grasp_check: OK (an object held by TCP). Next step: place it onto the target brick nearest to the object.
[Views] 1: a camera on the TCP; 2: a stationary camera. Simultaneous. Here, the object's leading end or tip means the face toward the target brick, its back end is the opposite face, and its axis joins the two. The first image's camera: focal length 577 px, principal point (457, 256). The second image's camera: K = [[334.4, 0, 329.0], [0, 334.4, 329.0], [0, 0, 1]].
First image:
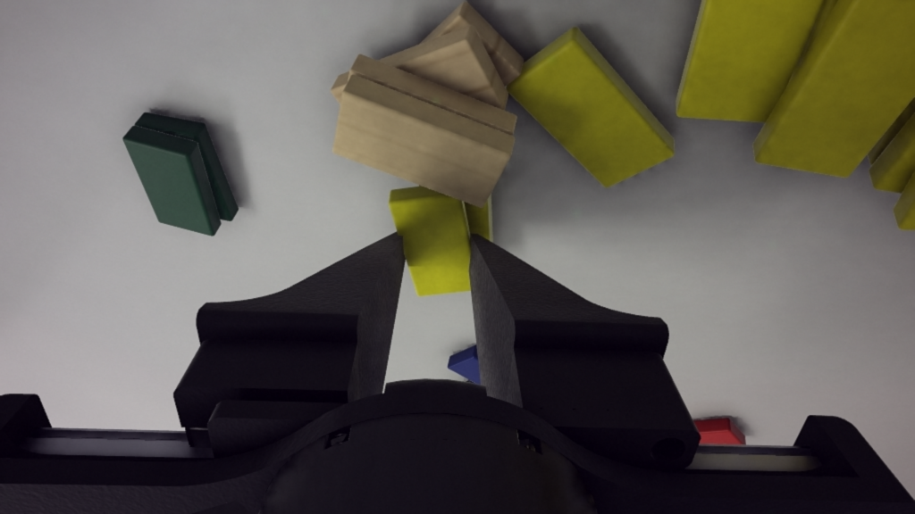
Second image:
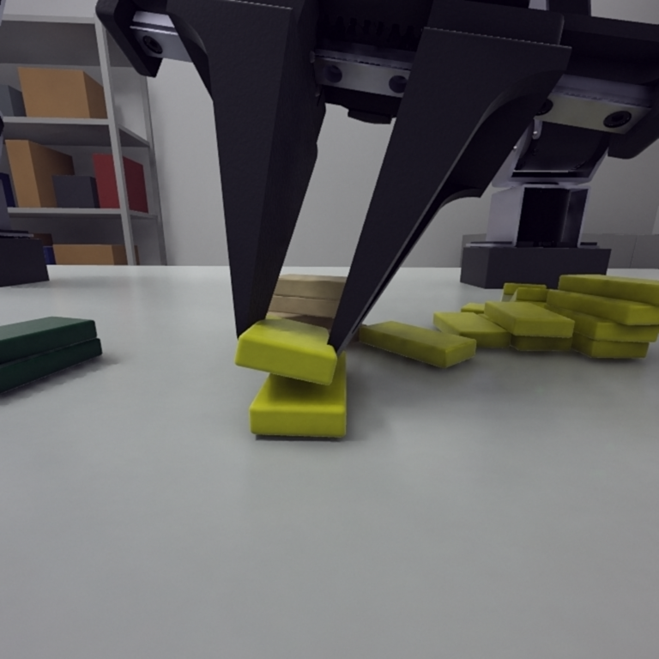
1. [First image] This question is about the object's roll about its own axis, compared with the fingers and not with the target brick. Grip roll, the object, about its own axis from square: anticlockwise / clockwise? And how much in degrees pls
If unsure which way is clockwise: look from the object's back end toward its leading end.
Anticlockwise, 12°
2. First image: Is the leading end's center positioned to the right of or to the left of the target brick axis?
Left
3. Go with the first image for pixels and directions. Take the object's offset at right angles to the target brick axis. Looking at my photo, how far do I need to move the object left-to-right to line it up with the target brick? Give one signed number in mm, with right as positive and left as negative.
+5.0 mm
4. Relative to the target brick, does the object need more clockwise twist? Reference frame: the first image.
Yes.
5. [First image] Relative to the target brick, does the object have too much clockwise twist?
No.
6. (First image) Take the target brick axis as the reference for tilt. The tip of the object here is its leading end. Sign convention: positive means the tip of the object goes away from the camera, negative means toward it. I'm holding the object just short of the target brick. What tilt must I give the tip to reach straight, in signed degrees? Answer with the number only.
-10
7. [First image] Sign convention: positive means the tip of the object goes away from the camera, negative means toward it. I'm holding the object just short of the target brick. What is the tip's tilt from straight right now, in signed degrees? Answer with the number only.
10
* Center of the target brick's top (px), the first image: (455, 227)
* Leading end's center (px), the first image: (437, 235)
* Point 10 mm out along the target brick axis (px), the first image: (448, 251)
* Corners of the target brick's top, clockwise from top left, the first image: (416, 178), (487, 186), (489, 270), (429, 261)
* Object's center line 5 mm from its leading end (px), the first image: (436, 246)
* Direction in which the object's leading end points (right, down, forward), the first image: [-0.01, -0.71, 0.71]
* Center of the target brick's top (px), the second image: (306, 372)
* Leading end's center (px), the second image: (288, 354)
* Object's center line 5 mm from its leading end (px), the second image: (292, 337)
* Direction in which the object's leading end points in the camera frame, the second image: [-0.24, 0.96, 0.13]
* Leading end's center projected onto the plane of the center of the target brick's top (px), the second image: (288, 370)
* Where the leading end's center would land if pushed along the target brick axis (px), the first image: (440, 224)
